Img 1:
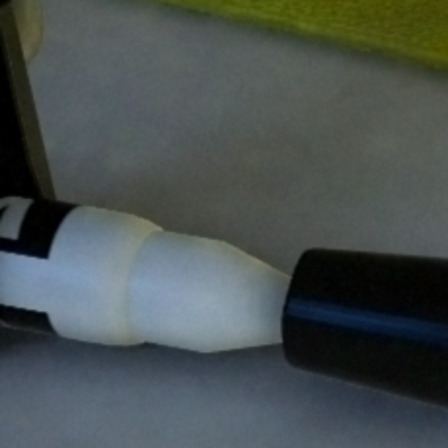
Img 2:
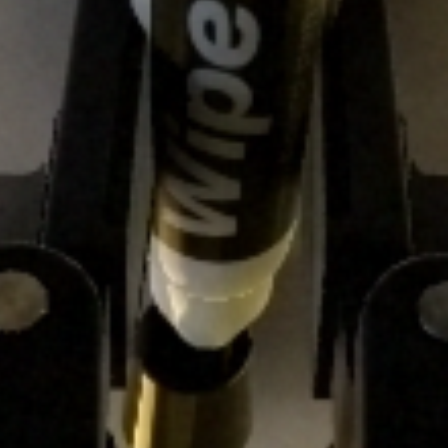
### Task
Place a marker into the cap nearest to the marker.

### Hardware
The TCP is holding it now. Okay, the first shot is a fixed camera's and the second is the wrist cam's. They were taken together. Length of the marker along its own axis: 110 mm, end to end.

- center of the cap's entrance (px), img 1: (303, 308)
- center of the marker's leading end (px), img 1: (290, 311)
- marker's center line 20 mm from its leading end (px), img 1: (140, 283)
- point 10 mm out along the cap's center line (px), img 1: (226, 295)
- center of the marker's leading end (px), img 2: (207, 320)
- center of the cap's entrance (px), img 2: (192, 340)
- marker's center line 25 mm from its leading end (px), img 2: (217, 211)
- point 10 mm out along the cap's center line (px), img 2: (196, 301)
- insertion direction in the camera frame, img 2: [-0.03, 0.52, 0.86]
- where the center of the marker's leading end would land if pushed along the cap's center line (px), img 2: (206, 328)
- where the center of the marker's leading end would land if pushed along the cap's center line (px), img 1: (307, 314)
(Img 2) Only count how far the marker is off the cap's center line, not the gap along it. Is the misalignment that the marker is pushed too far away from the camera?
Yes
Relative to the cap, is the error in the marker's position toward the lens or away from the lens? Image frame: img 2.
Away from the lens
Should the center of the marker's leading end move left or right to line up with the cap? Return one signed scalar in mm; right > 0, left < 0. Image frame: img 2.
-1.6
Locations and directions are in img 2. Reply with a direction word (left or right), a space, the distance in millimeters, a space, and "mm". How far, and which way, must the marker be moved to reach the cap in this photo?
left 1.6 mm
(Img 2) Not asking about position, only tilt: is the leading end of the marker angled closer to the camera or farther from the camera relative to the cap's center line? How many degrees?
1° farther
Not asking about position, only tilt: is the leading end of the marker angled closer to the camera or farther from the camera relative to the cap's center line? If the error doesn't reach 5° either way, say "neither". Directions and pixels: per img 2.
neither
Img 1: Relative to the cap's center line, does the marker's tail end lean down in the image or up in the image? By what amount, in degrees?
1° up
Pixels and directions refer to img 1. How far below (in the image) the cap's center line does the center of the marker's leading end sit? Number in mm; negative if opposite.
0.6
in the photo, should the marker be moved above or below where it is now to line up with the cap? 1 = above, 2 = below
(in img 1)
1
